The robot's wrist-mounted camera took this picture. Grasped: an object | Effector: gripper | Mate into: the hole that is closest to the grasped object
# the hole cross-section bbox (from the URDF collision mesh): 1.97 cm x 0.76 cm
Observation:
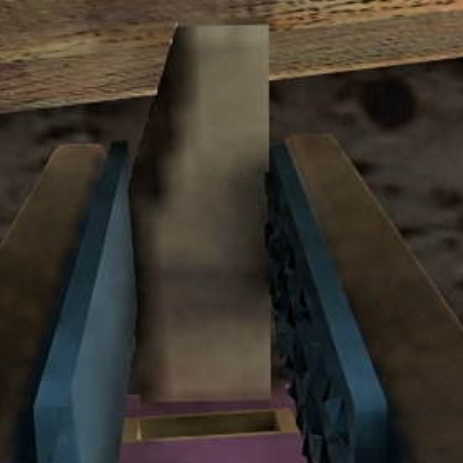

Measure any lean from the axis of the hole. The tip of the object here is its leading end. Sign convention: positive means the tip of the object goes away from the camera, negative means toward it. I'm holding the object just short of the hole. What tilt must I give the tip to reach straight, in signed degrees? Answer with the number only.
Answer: -17
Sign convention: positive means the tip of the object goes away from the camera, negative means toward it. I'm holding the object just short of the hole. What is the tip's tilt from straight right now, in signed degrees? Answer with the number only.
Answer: 17
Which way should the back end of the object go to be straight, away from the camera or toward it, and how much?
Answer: Away from the camera, 17 degrees.
